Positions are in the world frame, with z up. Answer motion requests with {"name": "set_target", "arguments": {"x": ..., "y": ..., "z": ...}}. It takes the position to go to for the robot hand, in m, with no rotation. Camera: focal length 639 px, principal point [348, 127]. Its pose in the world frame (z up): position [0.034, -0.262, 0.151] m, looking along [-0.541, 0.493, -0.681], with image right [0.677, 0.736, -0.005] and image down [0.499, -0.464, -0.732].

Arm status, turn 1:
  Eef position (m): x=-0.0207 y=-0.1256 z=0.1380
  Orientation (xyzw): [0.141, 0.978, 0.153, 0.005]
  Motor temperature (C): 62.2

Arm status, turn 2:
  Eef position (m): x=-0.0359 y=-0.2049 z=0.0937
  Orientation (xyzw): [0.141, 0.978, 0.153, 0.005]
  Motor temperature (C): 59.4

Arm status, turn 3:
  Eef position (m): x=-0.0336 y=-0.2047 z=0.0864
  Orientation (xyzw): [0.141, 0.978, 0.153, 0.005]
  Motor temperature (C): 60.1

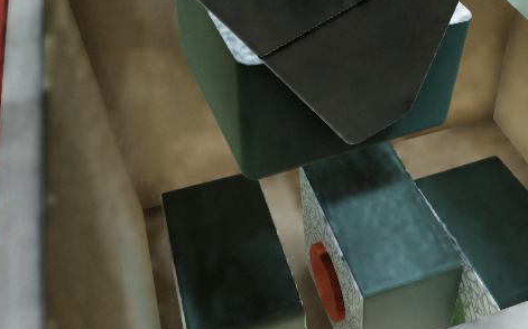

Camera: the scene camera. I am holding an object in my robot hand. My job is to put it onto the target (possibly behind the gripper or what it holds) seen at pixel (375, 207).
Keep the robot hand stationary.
{"name": "set_target", "arguments": {"x": -0.0336, "y": -0.2047, "z": 0.0864}}
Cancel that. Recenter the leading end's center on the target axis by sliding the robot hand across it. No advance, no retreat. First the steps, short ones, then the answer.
Now at x=-0.0336 y=-0.2047 z=0.0864
Move by x=0.0129 y=0.0053 z=0.0000
x: -0.0336 + 0.0129 = -0.0207
y: -0.2047 + 0.0053 = -0.1994
z: 0.0864 + 0.0000 = 0.0864
Answer: {"name": "set_target", "arguments": {"x": -0.0207, "y": -0.1994, "z": 0.0864}}
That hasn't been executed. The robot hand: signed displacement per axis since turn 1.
x=-0.0129 y=-0.0791 z=-0.0516
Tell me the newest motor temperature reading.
60.1 C
